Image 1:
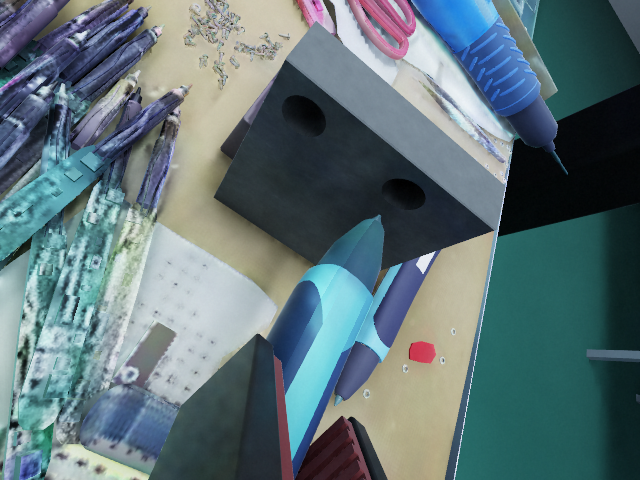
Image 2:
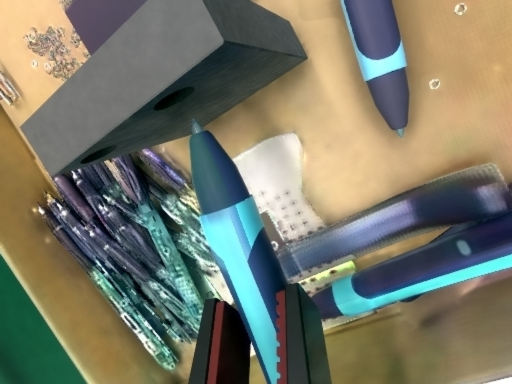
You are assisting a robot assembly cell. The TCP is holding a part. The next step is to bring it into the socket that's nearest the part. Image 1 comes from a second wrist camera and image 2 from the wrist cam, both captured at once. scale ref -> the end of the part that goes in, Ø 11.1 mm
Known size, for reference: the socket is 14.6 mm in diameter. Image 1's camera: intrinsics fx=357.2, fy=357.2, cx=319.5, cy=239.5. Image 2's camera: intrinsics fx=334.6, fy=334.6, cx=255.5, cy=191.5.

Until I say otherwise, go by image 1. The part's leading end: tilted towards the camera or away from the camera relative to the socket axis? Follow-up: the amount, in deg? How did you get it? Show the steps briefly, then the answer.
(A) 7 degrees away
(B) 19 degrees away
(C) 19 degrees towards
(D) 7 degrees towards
If it were straight, the part would be seen about 54° from end-on
It's seen about 47° from end-on
Its rear end leans 54 - 47 = 7° towards the camera, so its leading end points away from the camera
So: A
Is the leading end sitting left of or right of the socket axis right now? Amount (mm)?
4.5 mm left
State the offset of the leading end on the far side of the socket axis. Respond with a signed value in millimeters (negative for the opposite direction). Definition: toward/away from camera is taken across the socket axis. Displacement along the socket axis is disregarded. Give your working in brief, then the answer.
Image 1: leading end at [379, 216], socket at [403, 194]
Image 2: leading end at [193, 119], socket at [174, 98]
Let g be the gap along the axis, d the offset away from image 1's camera, and s the offset to the right in image 1
s ≈ -4.5 mm
In image 1 it looks 9.1 mm out along the axis: 0.76 g + 0.64 d + 0.02 s = 9.1
In image 2 it looks 2.3 mm across the axis (right is positive): 0.84 d + 0.54 s = 2.3
Solving: g = 7.4 mm, d = 5.6 mm
So: +5.6
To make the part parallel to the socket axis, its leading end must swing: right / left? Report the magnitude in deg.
6 degrees left
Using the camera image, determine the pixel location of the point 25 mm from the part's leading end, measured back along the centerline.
[347, 269]
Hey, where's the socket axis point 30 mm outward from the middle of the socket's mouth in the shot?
[373, 270]
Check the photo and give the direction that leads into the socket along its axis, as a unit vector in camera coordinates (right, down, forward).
[0.40, -0.79, 0.47]
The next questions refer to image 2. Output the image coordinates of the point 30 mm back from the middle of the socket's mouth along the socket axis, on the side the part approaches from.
[221, 181]
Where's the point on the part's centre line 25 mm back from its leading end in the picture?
[218, 188]
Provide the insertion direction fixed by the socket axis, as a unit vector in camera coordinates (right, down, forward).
[-0.48, -0.87, -0.11]
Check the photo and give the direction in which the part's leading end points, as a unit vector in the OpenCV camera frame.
[-0.33, -0.94, -0.11]
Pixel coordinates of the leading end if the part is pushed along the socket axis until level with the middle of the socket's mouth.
[182, 100]
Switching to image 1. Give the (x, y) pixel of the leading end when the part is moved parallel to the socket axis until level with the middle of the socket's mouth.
[386, 200]
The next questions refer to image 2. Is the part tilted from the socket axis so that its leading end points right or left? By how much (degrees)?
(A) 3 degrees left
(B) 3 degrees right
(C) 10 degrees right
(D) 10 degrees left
C
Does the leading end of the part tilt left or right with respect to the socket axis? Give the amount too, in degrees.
10 degrees right
